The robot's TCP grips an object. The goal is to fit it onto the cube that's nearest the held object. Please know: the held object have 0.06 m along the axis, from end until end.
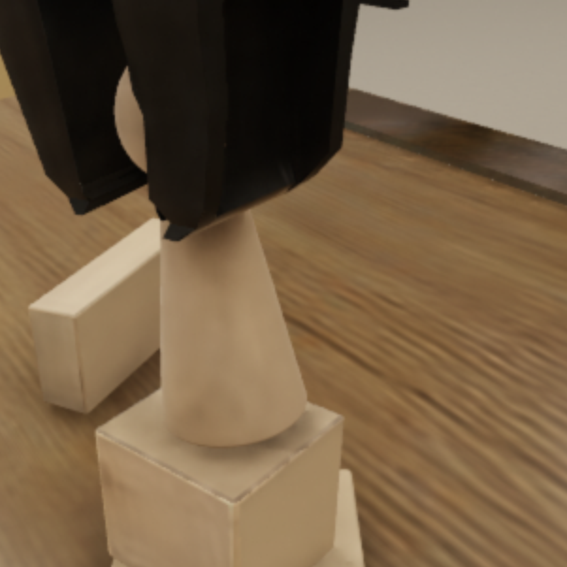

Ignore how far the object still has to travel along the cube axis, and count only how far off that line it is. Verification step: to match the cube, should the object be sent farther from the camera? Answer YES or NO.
NO
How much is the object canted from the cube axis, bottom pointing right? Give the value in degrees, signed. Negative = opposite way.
6
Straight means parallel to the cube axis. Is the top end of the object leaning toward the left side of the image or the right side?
Left side
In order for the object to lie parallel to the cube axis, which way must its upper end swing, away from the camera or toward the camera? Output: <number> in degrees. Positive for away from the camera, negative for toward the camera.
-1
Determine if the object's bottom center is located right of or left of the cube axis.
Right
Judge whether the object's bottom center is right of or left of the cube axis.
Right
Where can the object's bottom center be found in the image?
(233, 406)
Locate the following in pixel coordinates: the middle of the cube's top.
(217, 422)
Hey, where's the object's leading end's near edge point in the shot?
(234, 448)
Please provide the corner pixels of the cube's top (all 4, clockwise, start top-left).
(91, 429), (202, 358), (347, 415), (235, 504)
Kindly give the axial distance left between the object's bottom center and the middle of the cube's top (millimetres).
1.7 mm
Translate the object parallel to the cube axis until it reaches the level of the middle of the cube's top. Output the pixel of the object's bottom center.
(233, 414)
